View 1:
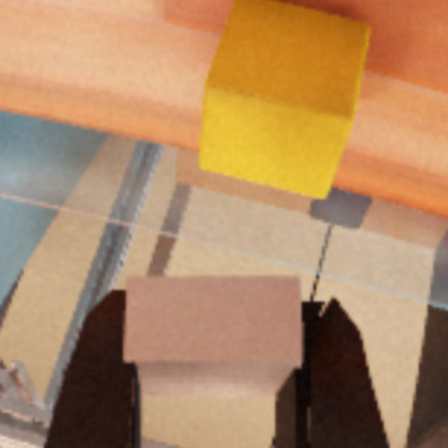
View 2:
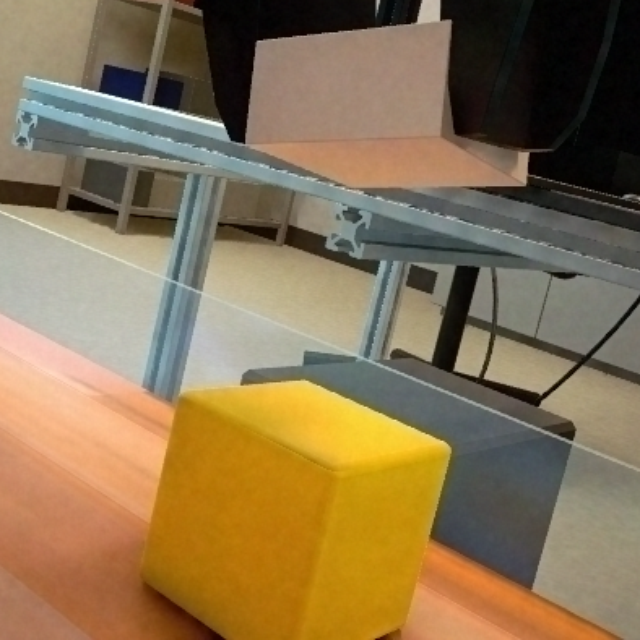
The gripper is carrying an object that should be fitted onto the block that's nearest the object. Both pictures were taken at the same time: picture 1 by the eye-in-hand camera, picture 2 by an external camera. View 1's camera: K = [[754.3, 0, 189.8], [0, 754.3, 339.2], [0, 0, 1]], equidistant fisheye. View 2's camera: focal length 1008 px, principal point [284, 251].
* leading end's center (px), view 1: [216, 303]
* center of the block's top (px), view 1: [269, 147]
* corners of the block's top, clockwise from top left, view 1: [202, 84], [354, 121], [325, 203], [196, 170]
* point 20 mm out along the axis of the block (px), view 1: [247, 227]
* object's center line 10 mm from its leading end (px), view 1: [216, 356]
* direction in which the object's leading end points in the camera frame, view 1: [0.02, -0.96, 0.27]
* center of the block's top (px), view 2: [318, 417]
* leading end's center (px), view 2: [389, 166]
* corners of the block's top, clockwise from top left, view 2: [174, 388], [304, 377], [457, 445], [336, 470]
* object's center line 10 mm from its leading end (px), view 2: [396, 95]
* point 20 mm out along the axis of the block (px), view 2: [350, 283]
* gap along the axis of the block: 37.3 mm
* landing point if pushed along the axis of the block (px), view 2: [327, 421]
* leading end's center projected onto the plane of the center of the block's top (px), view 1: [260, 145]
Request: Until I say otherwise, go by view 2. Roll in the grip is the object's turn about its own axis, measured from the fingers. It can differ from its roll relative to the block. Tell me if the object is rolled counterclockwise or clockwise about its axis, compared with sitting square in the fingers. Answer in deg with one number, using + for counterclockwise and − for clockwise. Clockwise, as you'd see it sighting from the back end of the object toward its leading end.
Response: 6
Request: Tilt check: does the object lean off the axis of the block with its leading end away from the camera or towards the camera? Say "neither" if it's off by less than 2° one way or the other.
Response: towards
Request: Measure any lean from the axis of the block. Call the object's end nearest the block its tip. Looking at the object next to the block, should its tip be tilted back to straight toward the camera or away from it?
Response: Its tip should be tilted back away from the camera.
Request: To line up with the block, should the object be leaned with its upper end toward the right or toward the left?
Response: Its upper end should be leaned toward the right.
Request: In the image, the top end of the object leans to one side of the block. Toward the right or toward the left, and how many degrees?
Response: Toward the left, 8°
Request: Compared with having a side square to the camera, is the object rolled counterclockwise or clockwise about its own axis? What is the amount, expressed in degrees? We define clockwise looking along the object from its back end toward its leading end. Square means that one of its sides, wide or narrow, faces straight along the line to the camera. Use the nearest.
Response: 29° clockwise
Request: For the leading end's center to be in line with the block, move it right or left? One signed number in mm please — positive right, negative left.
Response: -1.4
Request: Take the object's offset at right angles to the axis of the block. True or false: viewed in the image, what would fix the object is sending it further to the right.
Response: False
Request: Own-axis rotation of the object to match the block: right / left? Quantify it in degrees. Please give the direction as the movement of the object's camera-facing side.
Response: 5° left
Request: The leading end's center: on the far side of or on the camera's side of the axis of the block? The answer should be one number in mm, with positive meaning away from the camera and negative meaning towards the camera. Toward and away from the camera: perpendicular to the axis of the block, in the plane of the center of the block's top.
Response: -1.1
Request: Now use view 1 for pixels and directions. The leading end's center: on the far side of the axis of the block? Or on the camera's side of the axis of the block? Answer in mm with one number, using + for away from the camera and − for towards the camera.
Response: 0.0
